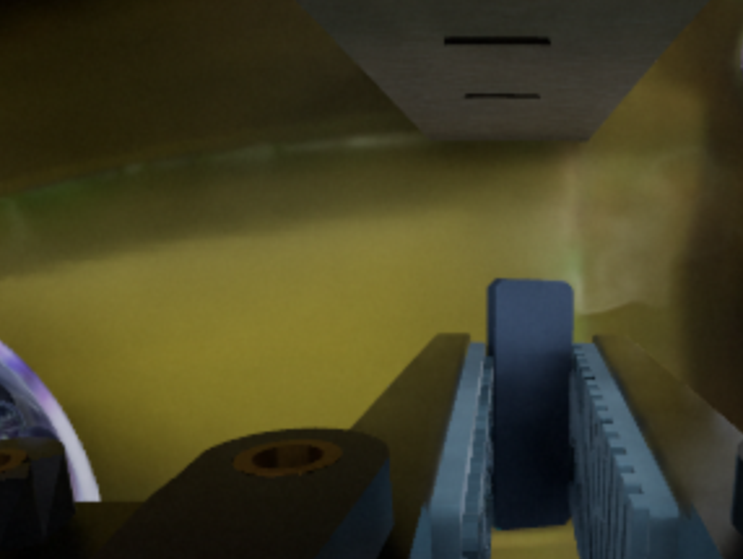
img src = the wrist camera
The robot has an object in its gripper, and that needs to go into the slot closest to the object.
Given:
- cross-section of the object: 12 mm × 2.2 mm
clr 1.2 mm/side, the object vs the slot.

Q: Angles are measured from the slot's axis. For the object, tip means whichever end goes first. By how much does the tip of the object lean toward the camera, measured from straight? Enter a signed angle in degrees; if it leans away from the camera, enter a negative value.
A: -7.1°
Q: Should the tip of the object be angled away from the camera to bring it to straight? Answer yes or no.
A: no
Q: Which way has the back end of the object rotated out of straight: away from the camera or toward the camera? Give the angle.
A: Toward the camera, 7.1°
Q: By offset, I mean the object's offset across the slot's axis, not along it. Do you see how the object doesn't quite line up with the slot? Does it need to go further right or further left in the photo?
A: It needs to go further left.
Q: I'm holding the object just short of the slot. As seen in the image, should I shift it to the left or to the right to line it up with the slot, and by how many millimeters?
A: To the left, 5.0 mm
